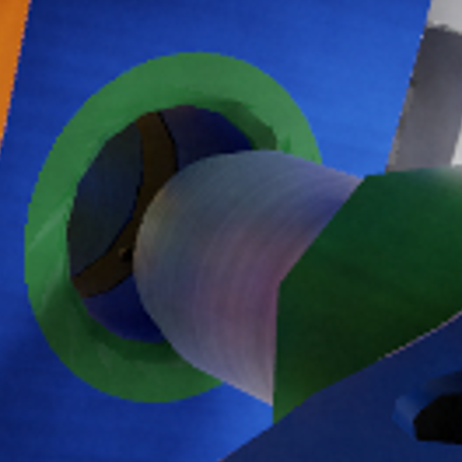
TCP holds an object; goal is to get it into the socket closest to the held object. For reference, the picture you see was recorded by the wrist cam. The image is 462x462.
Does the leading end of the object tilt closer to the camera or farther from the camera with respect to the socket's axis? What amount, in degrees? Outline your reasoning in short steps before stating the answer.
Leading end at (214, 248)
20 mm back along its center line: (377, 317)
If it were straight, that would be at (380, 316)
The difference has a component of 2.2 px closer to the camera
At about 11.17 px/mm, that's 2.2 / 11.17 = 0.2 mm
Its rear end leans asin(0.2 / 20) = 1° that way, so its leading end points farther from the camera
Answer: Farther, 1 degree
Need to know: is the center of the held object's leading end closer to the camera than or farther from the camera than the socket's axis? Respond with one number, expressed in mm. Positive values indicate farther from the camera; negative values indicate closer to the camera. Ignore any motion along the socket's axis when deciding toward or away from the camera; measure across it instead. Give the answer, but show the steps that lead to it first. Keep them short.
Leading end at (214, 248), socket at (181, 230)
Gap along the axis ≈ 2.5 mm
Pushed straight in, it lands at (195, 241)
Its miss has a component of 17.1 px farther from the camera
Scale that way ≈ 10.72 px/mm
Offset = 17.1 / 10.72 = 1.6 mm
Answer: 1.6
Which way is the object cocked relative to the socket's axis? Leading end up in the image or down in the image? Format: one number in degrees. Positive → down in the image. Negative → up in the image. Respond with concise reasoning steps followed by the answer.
Leading end at (214, 248)
20 mm back along its center line: (377, 317)
If it were straight, that would be at (380, 316)
The difference has a component of 1.6 px down in the image
At about 14.93 px/mm, that's 1.6 / 14.93 = 0.1 mm
Its rear end leans asin(0.1 / 20) = 0° that way
Answer: 0
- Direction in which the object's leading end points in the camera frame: [-0.55, -0.23, 0.80]
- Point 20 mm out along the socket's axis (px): (342, 296)
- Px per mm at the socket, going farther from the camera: 10.8
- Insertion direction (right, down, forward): [-0.56, -0.22, 0.80]
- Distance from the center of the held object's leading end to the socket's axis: 1.6 mm
